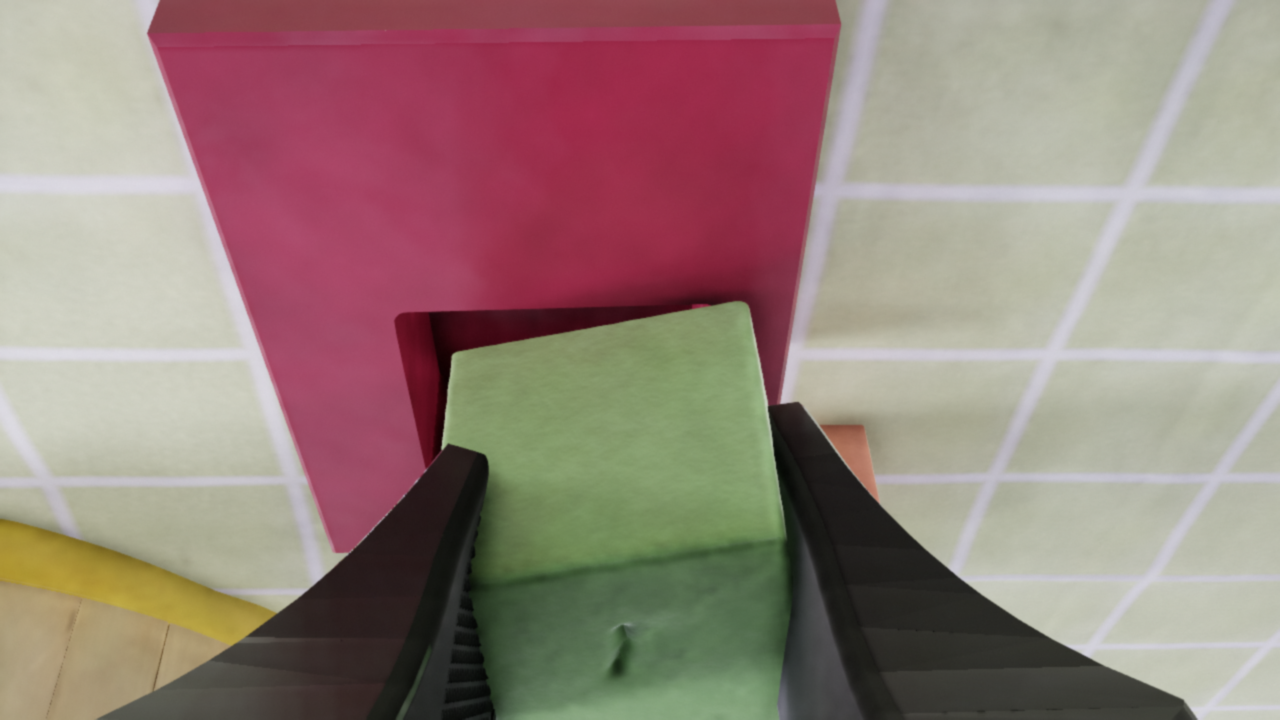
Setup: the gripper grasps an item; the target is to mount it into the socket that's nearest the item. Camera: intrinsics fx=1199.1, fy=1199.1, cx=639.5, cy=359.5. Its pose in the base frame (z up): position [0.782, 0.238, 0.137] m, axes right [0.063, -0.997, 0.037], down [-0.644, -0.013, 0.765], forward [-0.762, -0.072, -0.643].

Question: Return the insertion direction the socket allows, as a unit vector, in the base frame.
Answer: [0.00, 0.00, -1.00]
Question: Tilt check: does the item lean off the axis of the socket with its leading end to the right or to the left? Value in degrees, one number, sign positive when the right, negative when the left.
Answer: 1
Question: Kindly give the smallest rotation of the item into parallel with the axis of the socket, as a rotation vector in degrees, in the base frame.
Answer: [1, -5, 0]
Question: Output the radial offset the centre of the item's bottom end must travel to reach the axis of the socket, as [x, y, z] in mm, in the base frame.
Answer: [-5.8, 8.4, 0.0]
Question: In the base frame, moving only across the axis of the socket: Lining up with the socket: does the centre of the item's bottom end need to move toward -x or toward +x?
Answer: -x
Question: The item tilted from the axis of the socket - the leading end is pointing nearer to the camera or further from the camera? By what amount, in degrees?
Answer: further, 5 deg
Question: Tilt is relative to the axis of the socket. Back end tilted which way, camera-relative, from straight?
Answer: Toward the camera.
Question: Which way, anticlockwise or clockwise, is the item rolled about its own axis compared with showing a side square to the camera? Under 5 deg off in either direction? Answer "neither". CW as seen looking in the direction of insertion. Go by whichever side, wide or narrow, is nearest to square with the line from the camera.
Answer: anticlockwise
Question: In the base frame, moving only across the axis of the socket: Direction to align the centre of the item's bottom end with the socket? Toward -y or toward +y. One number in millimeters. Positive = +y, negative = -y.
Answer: 8.4
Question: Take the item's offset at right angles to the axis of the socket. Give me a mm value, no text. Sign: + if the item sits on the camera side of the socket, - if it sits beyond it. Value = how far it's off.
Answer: 5.5
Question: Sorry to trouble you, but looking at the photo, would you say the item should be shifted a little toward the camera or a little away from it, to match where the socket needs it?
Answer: away
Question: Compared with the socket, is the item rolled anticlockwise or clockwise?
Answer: anticlockwise
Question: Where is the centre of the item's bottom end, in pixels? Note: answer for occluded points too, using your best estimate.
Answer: [627, 424]
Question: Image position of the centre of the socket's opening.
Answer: [559, 405]
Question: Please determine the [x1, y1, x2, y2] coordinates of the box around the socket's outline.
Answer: [390, 304, 713, 489]
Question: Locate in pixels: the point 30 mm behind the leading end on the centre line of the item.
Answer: [631, 633]
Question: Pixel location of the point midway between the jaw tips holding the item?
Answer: [627, 484]
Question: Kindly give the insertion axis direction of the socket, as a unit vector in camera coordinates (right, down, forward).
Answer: [-0.04, -0.76, 0.64]
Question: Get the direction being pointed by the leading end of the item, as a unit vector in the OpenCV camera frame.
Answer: [-0.02, -0.70, 0.71]
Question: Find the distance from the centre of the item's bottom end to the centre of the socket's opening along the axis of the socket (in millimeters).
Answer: 7.5 mm
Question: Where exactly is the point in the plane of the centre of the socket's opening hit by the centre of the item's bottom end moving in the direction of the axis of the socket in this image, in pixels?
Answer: [625, 377]
